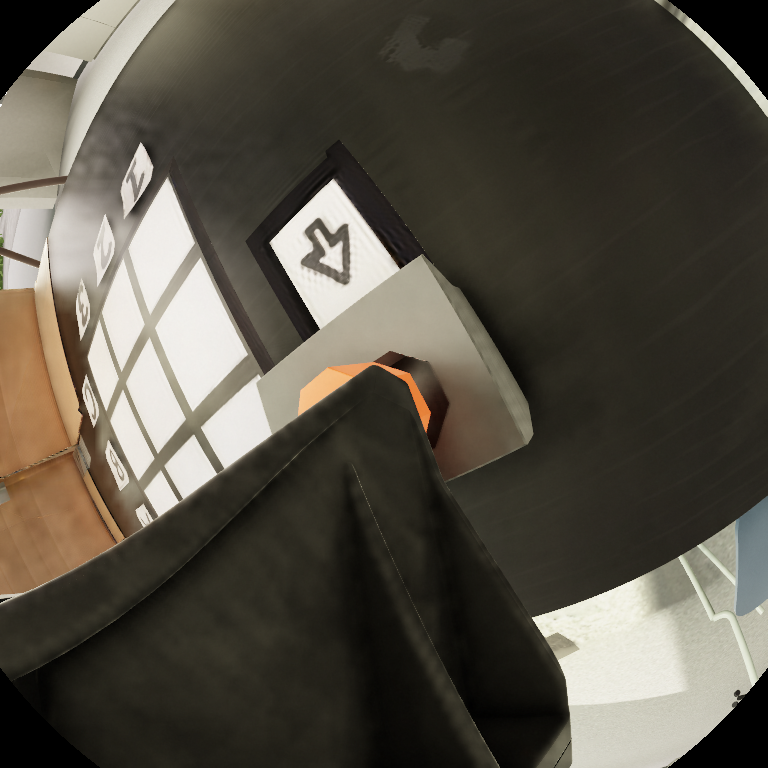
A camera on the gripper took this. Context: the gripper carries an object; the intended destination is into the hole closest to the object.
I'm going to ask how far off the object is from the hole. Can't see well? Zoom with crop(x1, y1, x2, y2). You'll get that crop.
crop(280, 320, 500, 540)
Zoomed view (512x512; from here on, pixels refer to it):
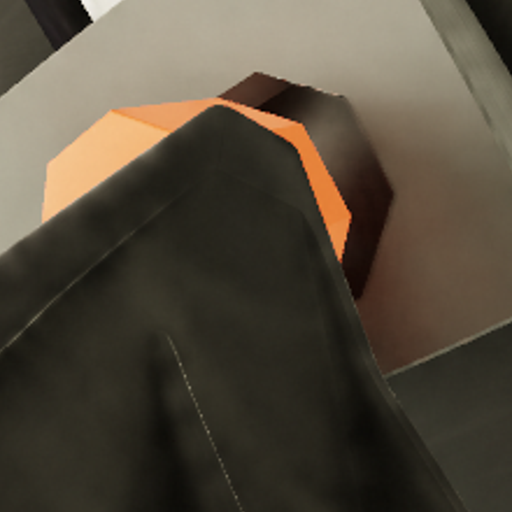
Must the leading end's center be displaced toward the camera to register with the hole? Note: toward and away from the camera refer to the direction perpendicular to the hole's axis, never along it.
yes
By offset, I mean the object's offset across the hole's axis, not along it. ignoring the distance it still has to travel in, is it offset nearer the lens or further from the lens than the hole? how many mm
further from the lens, 2 mm
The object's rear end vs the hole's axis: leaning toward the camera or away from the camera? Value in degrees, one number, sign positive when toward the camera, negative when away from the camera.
-5
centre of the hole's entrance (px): (264, 204)
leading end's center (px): (238, 222)
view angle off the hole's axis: 27°
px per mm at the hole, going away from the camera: 6.9
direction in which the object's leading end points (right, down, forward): [0.55, -0.12, 0.83]
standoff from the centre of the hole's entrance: 4 mm
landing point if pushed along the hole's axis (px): (252, 222)
